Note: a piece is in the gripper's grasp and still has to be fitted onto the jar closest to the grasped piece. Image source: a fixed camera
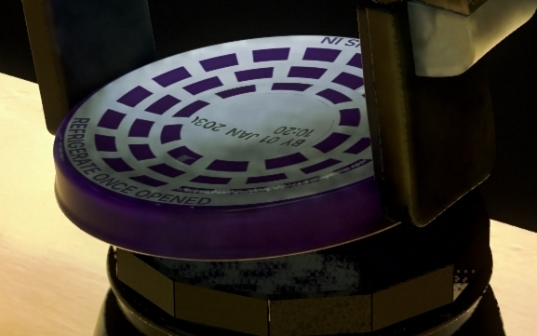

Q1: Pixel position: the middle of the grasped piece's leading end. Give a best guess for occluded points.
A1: [264, 165]

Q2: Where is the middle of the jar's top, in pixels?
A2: [299, 208]

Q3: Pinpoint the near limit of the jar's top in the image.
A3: [301, 300]

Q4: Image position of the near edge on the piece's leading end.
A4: [264, 260]

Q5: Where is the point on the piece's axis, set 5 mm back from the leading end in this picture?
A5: [261, 137]

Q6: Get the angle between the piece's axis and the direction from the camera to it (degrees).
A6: 65

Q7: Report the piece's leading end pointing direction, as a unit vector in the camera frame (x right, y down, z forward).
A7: [0.11, 0.90, 0.42]

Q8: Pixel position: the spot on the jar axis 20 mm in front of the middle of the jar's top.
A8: [297, 94]

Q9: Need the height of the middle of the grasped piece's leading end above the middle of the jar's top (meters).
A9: 0.0046

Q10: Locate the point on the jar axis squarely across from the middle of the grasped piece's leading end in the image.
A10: [298, 182]

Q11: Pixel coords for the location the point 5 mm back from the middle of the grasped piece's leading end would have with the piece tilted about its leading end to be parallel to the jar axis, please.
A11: [264, 137]

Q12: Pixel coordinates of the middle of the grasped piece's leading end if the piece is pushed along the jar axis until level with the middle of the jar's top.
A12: [265, 191]

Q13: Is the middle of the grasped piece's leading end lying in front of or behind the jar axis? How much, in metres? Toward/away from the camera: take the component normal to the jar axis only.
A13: 0.0061 m behind

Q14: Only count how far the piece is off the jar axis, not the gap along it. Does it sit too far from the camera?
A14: Yes.

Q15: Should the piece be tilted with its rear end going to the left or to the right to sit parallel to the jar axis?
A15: Right

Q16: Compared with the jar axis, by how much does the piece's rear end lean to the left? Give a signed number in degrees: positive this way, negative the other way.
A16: 6

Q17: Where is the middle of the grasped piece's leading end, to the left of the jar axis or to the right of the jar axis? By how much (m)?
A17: 0.0053 m left

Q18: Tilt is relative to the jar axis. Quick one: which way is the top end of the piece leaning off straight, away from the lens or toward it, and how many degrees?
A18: Away from the lens, 2°

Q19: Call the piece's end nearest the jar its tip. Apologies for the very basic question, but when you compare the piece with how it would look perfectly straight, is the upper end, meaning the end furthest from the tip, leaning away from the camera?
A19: Yes
